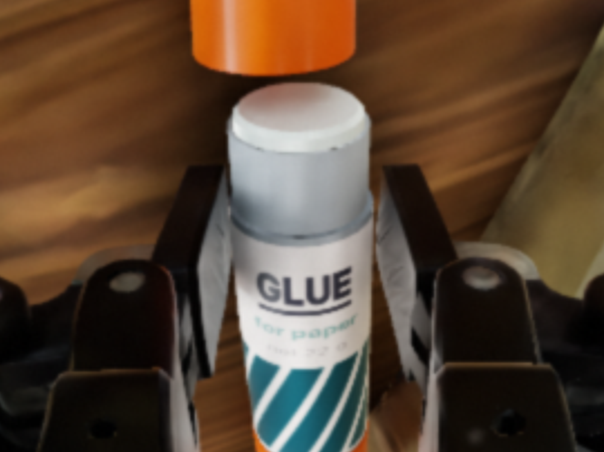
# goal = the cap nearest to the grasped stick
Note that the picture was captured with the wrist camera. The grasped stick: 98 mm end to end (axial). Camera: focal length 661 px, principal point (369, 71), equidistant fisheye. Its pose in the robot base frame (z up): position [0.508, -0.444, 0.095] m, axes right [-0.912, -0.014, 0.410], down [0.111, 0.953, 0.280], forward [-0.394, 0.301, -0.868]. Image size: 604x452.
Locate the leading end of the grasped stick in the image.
(298, 104)
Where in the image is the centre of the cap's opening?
(274, 50)
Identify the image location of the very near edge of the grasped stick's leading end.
(300, 133)
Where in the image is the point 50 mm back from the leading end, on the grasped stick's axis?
(306, 326)
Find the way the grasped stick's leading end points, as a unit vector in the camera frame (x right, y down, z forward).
[0.02, -0.94, -0.35]
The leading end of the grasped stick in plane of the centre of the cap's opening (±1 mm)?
no
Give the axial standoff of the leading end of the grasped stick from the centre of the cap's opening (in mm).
8.7 mm
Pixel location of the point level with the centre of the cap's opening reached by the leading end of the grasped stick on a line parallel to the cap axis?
(297, 54)
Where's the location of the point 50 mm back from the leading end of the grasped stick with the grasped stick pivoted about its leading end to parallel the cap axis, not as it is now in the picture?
(306, 335)
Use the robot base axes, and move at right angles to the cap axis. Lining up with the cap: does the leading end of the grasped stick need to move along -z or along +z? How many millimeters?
-z, 3.7 mm
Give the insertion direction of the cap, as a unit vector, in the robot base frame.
[0.00, -1.00, 0.00]
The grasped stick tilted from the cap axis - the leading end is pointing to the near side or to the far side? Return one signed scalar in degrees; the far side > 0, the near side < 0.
-3
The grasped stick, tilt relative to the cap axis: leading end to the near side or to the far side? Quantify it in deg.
near side, 3 degrees
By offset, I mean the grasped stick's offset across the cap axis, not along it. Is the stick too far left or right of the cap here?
right
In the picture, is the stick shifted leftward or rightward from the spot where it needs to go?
It's shifted rightward.
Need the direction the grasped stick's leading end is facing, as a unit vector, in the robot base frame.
[0.02, -1.00, 0.05]
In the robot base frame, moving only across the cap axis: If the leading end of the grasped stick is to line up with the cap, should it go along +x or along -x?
+x
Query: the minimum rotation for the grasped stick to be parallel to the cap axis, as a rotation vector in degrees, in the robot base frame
[3, 0, -1]
